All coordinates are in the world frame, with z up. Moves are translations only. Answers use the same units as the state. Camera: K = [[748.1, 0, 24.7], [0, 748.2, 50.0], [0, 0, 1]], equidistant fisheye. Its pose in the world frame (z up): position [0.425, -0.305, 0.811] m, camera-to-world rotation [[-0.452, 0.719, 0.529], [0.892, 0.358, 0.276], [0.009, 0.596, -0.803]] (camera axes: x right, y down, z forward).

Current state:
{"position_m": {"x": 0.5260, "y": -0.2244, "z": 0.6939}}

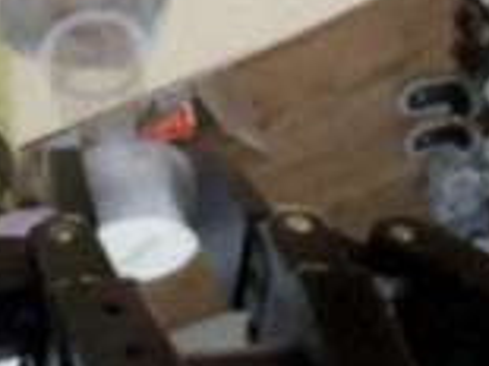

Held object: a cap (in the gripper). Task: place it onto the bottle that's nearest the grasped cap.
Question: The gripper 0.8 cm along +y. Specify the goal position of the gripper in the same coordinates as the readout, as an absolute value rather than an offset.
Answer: {"x": 0.5260, "y": -0.2164, "z": 0.6939}
